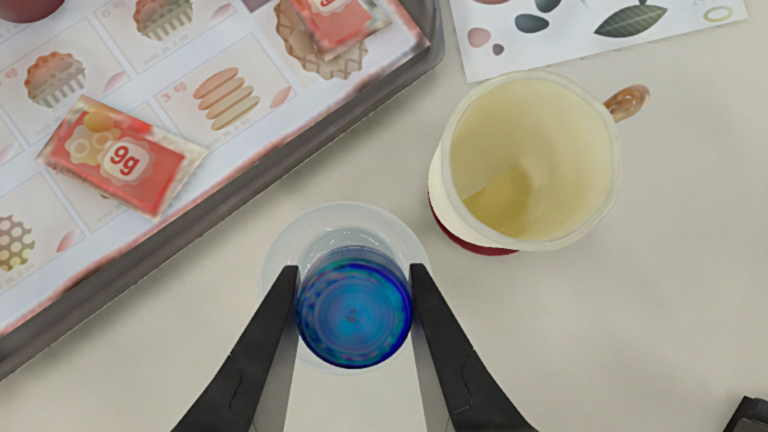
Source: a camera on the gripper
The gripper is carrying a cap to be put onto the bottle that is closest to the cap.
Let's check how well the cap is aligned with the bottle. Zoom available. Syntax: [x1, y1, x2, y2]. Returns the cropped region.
[220, 170, 420, 370]
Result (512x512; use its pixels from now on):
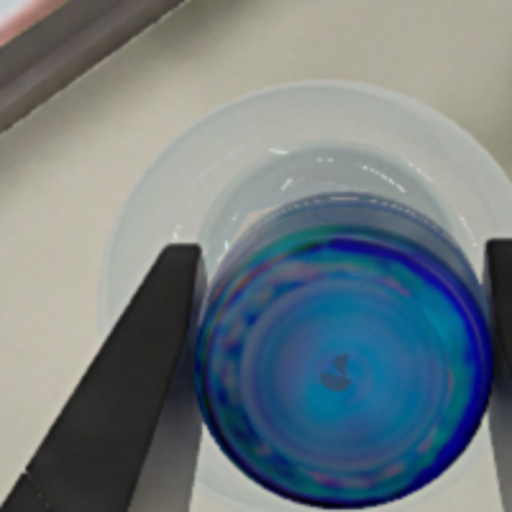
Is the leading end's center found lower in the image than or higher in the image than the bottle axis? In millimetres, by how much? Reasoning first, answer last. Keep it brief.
Leading end at (345, 325), bottle at (316, 305)
Gap along the axis ≈ 6.8 mm
Pushed straight on, it lands at (345, 321)
Its miss has a component of 16.6 px down in the image
Scale that way ≈ 8.39 px/mm
Offset = 16.6 / 8.39 = 2.0 mm
Answer: Lower, 2.0 mm
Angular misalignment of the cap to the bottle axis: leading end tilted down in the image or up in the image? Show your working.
Leading end at (345, 325)
10 mm back along its center line: (344, 357)
If it were straight, that would be at (345, 331)
The difference has a component of 26.4 px down in the image
At about 9.36 px/mm, that's 26.4 / 9.36 = 2.8 mm
Its tail end leans asin(2.8 / 10) = 16° that way, so its leading end points up in the image
Answer: Up
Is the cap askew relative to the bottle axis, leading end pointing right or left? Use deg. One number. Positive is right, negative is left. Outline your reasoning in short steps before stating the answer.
Leading end at (345, 325)
10 mm back along its center line: (344, 357)
If it were straight, that would be at (345, 331)
The difference has a component of 0.9 px left
At about 9.27 px/mm, that's 0.9 / 9.27 = 0.1 mm
Its tail end leans asin(0.1 / 10) = 1° that way, so its leading end points right
Answer: 1
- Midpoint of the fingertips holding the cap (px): (327, 268)
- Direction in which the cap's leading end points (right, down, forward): [-0.04, -0.20, 0.98]
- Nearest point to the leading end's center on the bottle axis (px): (315, 308)
